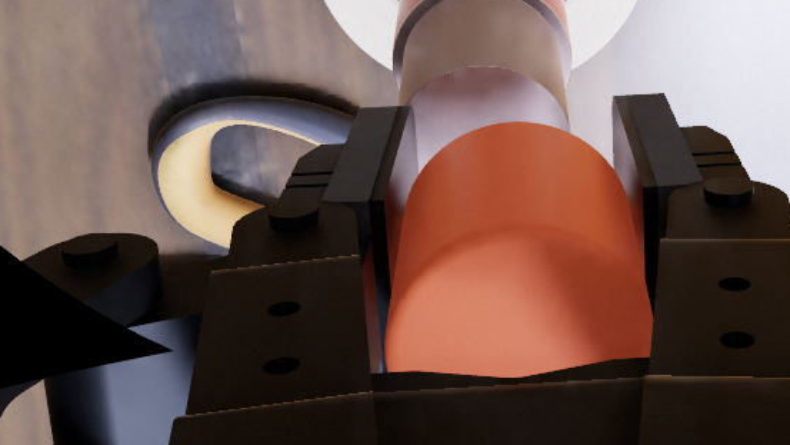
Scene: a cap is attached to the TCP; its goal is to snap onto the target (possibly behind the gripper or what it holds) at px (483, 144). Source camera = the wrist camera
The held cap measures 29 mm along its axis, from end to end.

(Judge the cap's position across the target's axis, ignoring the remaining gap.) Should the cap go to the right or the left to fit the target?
It should go to the left.
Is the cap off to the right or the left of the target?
It's off to the right.
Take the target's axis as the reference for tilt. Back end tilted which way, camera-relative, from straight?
Toward the camera.
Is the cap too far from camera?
No
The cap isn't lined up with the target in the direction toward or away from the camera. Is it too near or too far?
Too near
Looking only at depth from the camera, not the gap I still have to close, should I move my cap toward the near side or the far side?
Toward the far side.
